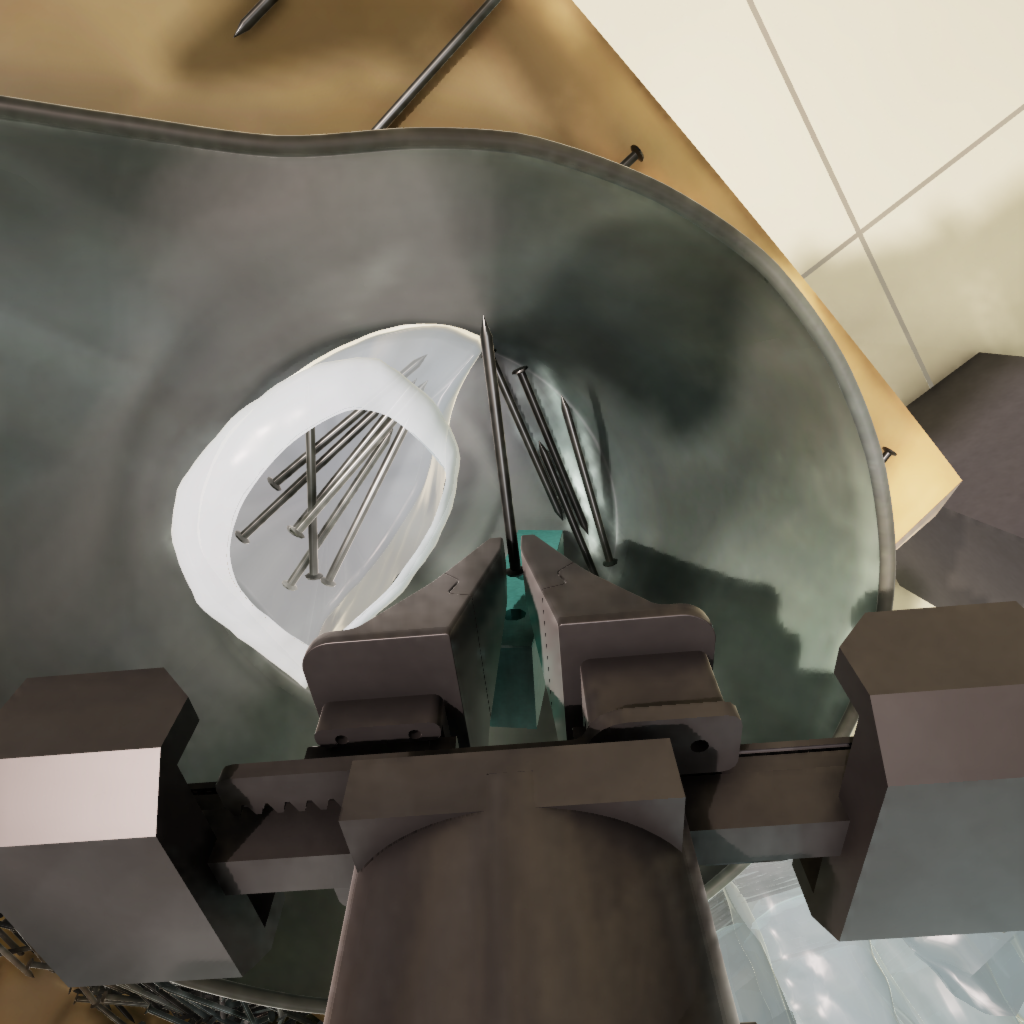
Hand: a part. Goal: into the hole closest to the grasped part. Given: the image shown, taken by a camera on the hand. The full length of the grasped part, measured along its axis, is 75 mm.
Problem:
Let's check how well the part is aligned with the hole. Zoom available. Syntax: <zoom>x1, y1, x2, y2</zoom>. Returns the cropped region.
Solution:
<zoom>430, 490, 630, 690</zoom>
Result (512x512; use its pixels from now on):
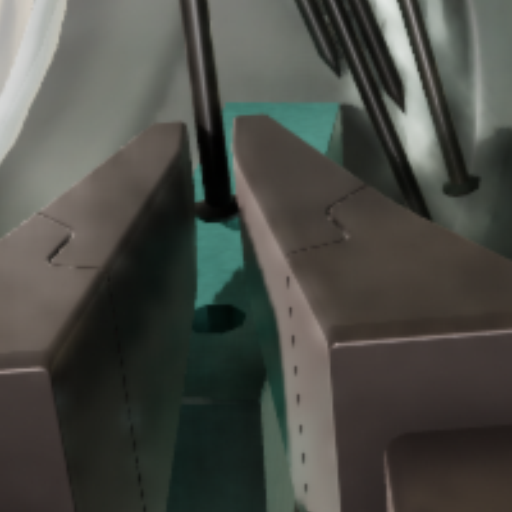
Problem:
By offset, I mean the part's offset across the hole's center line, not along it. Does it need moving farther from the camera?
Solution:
No.
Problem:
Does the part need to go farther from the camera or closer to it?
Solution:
Closer to the camera, by 1.5 mm.
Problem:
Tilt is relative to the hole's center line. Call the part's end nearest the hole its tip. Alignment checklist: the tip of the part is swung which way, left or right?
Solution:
right
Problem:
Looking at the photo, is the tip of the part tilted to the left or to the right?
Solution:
To the right.
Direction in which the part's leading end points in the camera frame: [0.12, 0.94, 0.33]
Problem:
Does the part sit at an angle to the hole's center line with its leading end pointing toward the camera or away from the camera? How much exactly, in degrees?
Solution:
0°
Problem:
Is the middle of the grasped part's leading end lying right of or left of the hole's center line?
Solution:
Right
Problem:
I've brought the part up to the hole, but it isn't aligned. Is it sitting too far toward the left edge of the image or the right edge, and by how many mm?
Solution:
The right edge, 1.6 mm
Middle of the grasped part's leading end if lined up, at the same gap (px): [207, 219]
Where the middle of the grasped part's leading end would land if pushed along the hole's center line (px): [226, 311]
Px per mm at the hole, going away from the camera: 3.9
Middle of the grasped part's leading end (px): [220, 213]
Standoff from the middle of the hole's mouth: 12.9 mm
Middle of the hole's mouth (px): [214, 318]
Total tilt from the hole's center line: 3°
